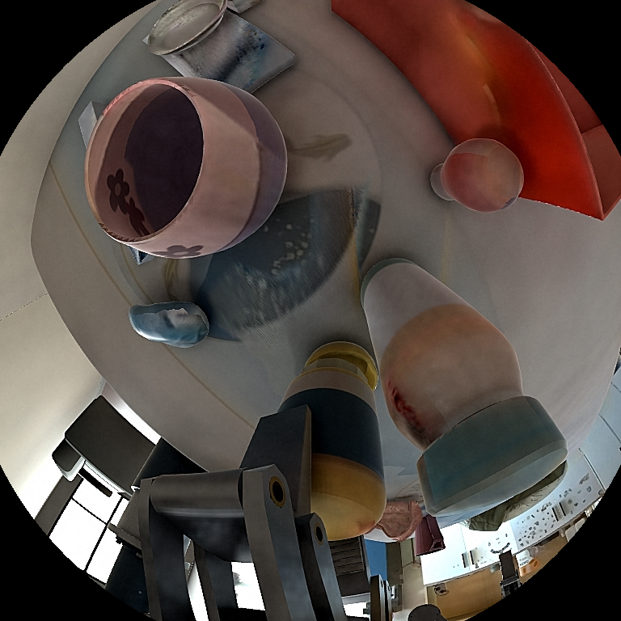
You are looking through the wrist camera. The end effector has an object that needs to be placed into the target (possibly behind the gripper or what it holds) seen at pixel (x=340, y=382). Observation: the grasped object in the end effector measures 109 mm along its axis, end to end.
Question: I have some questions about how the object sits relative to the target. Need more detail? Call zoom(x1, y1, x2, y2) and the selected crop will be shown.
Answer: zoom(170, 310, 470, 610)
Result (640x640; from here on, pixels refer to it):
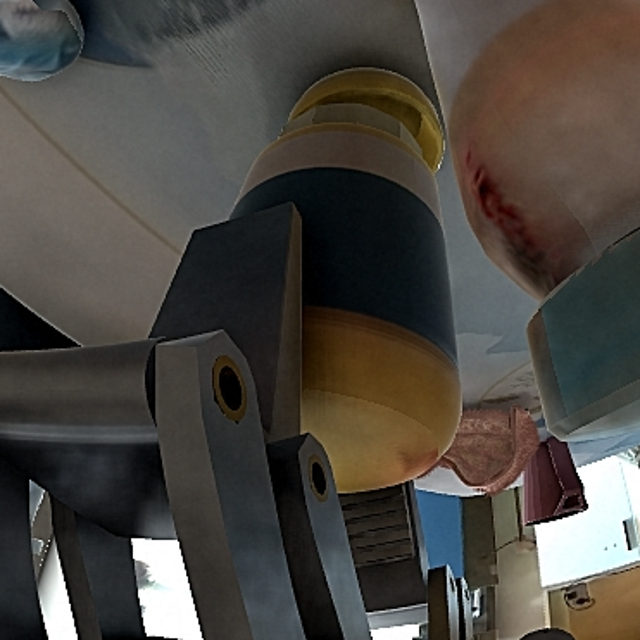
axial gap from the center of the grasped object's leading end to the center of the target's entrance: 12.6 mm
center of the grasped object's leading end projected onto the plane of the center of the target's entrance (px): (346, 146)
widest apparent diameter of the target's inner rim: 147 px
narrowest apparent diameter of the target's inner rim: 110 px
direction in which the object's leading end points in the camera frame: [0.15, -0.26, 0.95]
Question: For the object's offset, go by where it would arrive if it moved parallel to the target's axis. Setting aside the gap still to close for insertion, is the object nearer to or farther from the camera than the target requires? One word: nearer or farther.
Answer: nearer
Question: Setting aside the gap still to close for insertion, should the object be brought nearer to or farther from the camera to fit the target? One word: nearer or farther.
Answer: farther
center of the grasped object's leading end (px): (346, 168)
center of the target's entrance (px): (363, 154)
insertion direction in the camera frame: [0.08, -0.40, 0.91]
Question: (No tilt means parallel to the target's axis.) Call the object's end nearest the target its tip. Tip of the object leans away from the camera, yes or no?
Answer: Yes
